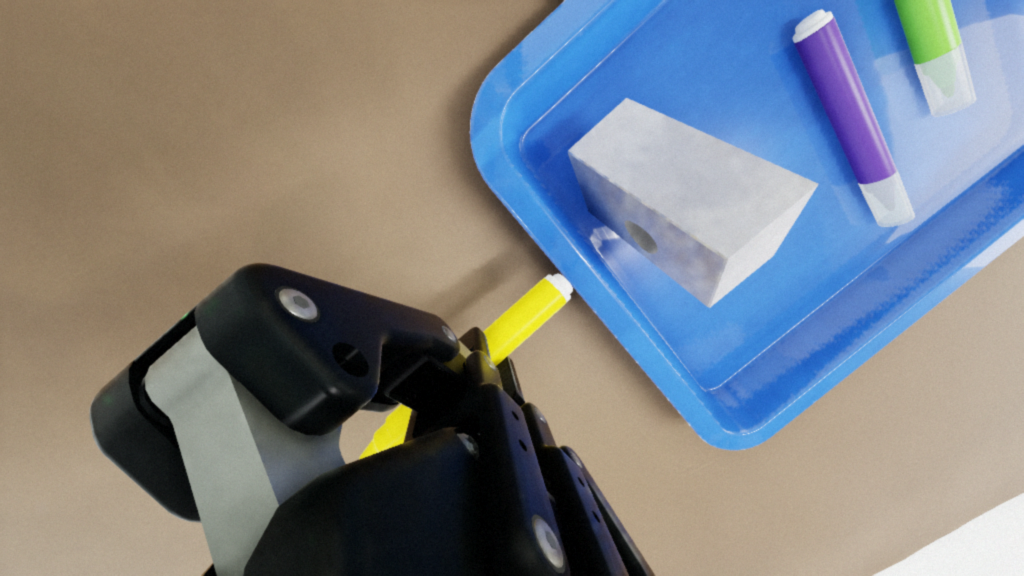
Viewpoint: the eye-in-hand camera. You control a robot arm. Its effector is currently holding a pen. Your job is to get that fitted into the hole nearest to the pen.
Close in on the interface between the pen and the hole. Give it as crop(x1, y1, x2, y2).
crop(480, 130, 730, 380)
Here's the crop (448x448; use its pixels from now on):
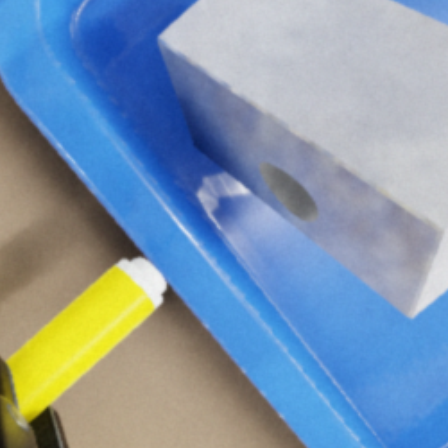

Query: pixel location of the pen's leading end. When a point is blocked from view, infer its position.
(154, 271)

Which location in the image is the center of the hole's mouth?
(288, 192)

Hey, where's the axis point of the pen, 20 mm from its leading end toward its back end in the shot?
(96, 323)

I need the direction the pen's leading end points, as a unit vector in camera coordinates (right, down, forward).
[0.75, -0.66, 0.05]

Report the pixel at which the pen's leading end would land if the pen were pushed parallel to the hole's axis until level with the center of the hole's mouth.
(269, 172)

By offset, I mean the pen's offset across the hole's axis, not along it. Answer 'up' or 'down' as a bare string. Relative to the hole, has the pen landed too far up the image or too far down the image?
up

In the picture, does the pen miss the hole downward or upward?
It misses upward in the picture.

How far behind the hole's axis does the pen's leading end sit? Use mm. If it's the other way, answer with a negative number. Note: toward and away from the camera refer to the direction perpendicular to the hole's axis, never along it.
-0.5

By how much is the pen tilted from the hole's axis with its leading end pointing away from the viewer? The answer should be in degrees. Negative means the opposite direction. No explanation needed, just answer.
+6.9

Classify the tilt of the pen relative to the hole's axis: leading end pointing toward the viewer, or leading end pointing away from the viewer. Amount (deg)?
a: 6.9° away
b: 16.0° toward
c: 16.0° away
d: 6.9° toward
a
